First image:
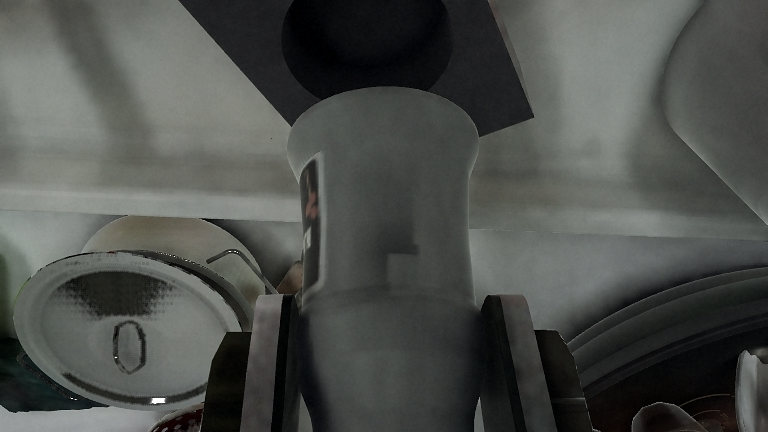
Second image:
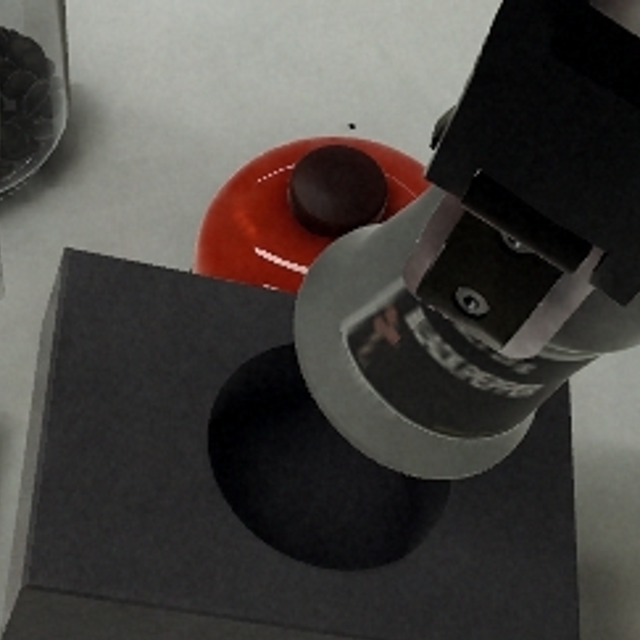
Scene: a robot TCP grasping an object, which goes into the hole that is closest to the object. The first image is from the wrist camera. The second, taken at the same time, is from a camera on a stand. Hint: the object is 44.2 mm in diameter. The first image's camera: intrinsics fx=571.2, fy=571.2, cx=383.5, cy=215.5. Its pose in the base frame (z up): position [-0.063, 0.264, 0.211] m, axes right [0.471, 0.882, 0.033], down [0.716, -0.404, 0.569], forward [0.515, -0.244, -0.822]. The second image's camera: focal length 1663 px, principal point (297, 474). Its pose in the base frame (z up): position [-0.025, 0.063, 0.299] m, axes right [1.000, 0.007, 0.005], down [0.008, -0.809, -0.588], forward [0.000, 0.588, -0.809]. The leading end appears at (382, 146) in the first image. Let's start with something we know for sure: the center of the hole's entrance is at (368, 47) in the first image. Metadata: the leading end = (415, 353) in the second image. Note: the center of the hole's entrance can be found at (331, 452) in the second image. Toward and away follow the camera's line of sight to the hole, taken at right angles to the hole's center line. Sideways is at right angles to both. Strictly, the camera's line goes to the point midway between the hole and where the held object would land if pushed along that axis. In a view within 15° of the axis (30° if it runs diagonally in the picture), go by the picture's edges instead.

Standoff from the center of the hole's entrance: 34 mm
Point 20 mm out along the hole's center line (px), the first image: (369, 97)
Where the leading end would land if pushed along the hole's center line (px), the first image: (378, 53)
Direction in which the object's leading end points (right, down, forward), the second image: [-0.42, 0.34, 0.84]
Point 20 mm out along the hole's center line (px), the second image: (367, 399)

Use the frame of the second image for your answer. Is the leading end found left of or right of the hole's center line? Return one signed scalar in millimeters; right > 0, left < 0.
2
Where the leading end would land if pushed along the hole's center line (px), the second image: (349, 448)
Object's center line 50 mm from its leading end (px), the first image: (390, 361)

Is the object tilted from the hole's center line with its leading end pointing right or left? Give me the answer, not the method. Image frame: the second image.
Left

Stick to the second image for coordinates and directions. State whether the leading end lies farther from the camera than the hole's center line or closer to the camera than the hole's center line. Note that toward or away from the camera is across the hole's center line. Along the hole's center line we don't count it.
Farther

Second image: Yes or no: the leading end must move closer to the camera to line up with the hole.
Yes
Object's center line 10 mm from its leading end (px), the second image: (445, 327)
